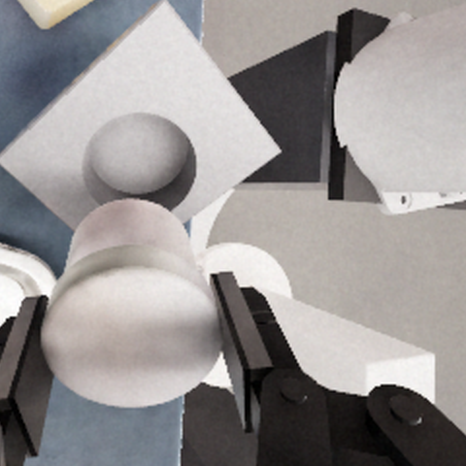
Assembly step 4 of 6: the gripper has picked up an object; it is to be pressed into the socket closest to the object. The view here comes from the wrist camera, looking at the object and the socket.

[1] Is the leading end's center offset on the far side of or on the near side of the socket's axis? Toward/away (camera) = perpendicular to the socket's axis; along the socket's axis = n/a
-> Far side
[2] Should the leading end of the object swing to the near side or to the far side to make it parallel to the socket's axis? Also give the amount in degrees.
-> Near side, 0.2°
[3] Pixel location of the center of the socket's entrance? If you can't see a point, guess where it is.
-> [139, 169]
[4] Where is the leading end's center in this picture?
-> [130, 249]
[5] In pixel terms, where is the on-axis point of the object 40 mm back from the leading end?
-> [132, 322]
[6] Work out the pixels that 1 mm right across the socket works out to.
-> 2.2
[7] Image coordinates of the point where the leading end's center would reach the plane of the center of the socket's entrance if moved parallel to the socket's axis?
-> [130, 210]
